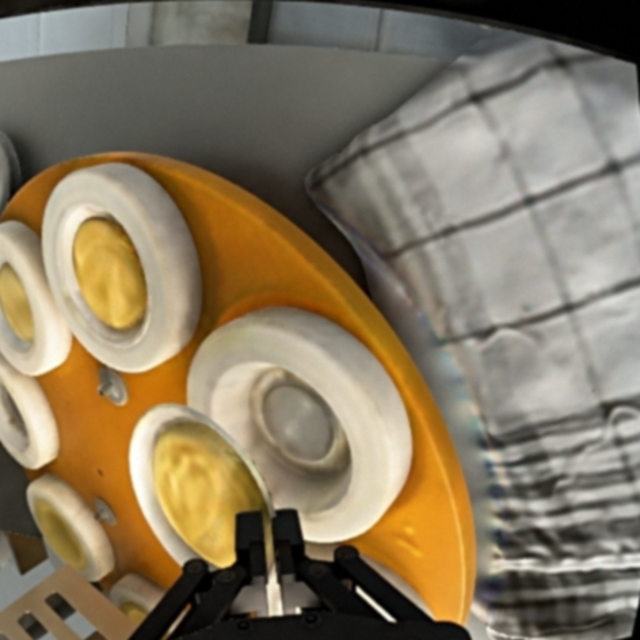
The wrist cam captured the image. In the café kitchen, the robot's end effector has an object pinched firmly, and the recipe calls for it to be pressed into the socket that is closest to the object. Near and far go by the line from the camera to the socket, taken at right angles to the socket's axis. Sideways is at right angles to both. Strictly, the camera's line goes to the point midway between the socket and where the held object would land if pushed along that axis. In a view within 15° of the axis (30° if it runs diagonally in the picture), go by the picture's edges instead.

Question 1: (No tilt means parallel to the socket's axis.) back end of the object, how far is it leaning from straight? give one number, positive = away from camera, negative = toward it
-3°
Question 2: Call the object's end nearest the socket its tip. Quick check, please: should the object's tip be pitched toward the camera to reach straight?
Yes
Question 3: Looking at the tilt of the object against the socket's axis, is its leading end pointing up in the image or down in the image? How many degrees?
5° down
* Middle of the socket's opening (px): [277, 442]
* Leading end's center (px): [223, 487]
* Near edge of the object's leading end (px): [258, 461]
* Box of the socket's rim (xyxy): [213, 363, 351, 514]
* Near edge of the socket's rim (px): [327, 402]
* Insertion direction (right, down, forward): [0.63, -0.39, 0.67]
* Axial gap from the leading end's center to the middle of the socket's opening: 34.5 mm
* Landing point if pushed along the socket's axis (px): [278, 444]
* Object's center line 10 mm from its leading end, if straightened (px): [205, 501]
